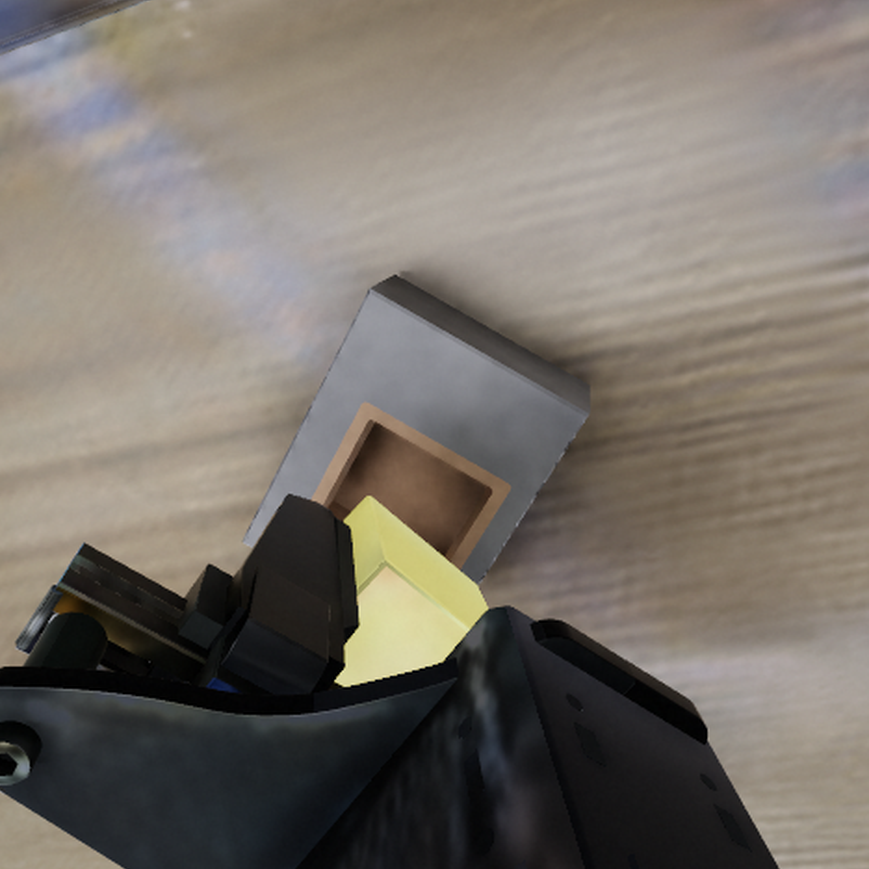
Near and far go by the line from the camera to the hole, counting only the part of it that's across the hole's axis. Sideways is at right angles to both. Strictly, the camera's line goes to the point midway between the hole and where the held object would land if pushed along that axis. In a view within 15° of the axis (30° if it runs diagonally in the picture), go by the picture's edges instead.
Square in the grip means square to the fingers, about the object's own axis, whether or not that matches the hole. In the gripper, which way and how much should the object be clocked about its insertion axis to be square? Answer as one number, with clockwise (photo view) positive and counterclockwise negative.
-8°
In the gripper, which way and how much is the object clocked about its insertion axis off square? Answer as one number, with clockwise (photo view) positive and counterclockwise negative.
8°
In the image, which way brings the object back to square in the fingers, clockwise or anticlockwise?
anticlockwise
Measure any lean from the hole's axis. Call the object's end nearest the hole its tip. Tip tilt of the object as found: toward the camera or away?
As found, the tip is tilted 11° away from the camera.
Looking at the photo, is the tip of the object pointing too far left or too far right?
It's pointing too far left.
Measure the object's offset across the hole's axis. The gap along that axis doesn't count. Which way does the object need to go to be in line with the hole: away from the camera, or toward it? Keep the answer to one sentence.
It needs to go toward the camera.
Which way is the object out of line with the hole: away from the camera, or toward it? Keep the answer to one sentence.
It is out of line away from the camera.
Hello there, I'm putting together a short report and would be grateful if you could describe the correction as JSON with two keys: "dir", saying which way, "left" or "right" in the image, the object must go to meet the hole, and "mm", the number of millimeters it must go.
{"dir": "left", "mm": 3.4}
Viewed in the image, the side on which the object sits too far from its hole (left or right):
Right
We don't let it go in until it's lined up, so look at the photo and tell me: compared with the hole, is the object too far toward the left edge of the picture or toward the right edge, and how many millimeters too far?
Toward the right edge, 3.4 mm
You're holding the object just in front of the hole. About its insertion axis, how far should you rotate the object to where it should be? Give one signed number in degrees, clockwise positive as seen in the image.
-15°
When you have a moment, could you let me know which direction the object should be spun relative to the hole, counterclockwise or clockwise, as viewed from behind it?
Counterclockwise
